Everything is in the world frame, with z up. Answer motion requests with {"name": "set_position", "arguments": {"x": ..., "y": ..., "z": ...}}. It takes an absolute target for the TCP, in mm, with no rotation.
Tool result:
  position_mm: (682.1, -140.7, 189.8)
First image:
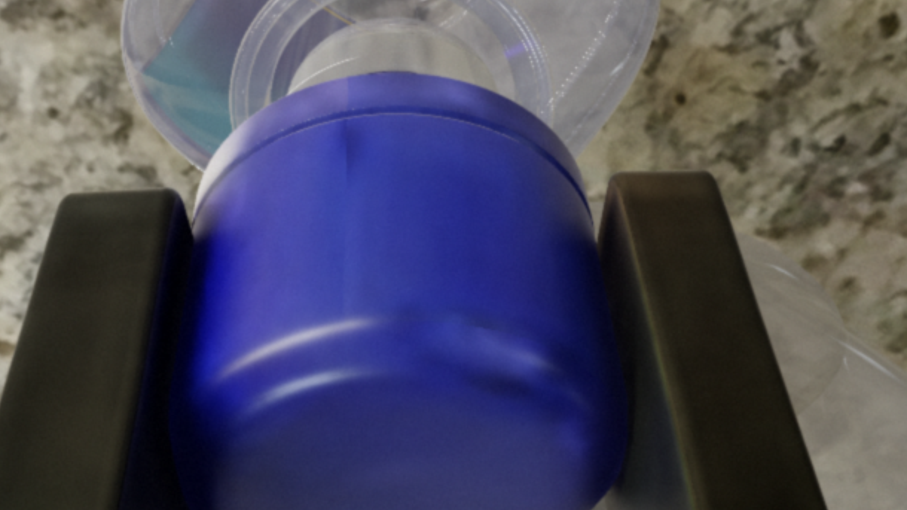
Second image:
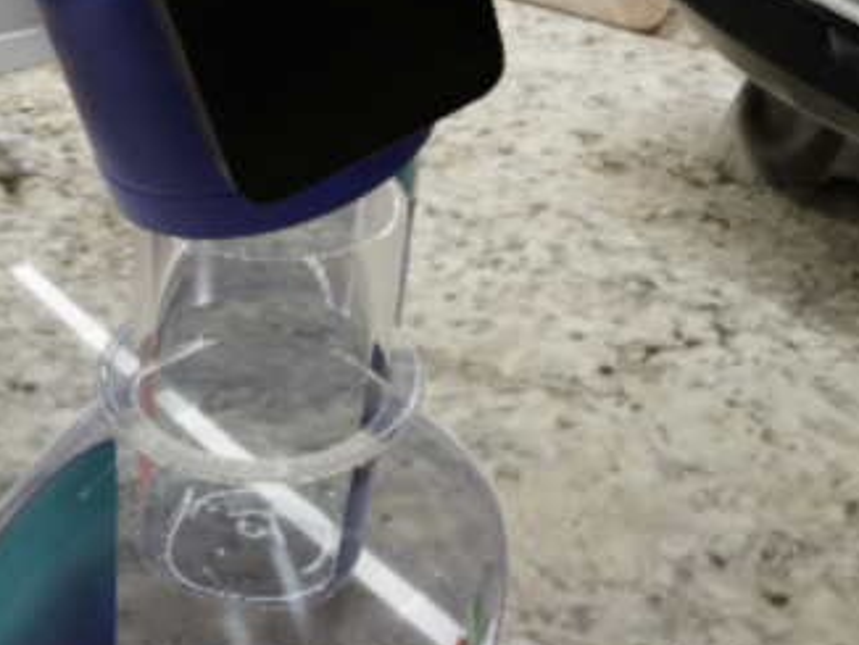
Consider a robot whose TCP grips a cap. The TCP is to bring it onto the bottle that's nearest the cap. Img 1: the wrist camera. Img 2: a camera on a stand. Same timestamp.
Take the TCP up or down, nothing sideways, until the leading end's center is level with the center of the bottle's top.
{"name": "set_position", "arguments": {"x": 682.1, "y": -140.7, "z": 183.7}}
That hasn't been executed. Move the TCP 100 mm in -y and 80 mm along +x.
{"name": "set_position", "arguments": {"x": 762.1, "y": -240.7, "z": 189.8}}
